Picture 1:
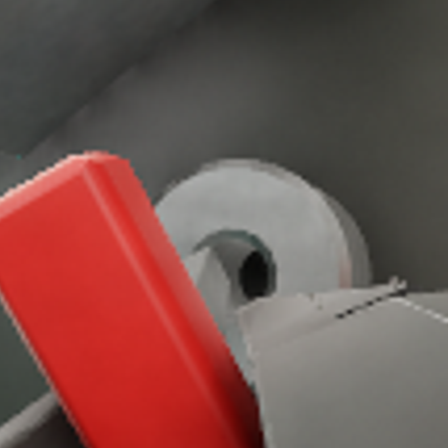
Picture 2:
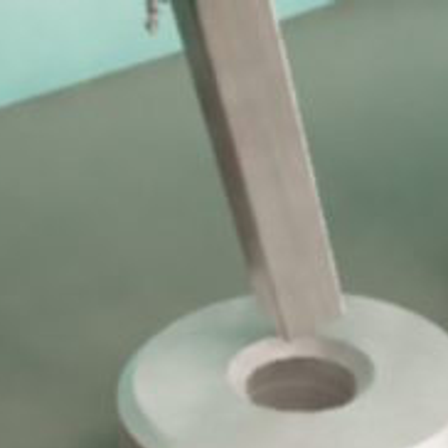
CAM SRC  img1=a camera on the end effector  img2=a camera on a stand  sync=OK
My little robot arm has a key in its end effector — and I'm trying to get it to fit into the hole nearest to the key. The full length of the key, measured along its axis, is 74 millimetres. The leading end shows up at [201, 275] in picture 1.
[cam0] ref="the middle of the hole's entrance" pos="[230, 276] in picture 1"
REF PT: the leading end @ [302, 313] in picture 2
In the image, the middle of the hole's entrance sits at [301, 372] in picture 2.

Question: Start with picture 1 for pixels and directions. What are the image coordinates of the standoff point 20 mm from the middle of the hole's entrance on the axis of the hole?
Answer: [192, 275]

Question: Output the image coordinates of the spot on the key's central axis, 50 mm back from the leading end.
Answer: [175, 349]

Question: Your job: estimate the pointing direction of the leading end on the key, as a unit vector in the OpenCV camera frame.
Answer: [0.05, -0.20, 0.98]

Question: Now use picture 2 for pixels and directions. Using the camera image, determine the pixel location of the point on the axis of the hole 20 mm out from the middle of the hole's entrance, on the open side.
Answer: [300, 219]

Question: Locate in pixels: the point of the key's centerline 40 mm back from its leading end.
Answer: [229, 36]

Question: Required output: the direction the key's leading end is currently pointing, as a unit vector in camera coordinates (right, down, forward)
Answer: [0.21, 0.65, 0.73]

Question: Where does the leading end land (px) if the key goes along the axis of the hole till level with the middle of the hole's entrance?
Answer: [302, 356]

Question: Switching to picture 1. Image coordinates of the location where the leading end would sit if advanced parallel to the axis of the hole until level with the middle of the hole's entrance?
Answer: [212, 275]

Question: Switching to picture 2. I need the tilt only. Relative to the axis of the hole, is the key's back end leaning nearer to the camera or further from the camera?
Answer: nearer

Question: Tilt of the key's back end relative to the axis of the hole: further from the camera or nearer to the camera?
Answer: nearer

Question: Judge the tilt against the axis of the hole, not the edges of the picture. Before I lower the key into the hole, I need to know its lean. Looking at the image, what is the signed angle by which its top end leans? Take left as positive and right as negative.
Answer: 10°

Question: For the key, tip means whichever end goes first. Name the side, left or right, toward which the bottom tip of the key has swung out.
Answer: right

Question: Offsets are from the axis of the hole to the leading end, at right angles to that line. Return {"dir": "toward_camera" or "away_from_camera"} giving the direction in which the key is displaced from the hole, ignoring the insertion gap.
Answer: {"dir": "away_from_camera"}

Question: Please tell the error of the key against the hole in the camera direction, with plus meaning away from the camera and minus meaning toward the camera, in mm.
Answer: +4 mm

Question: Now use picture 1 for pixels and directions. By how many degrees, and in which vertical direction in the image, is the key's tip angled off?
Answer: 10° up

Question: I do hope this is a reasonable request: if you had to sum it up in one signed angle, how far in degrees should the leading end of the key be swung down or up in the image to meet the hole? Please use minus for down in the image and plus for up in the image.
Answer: -10°
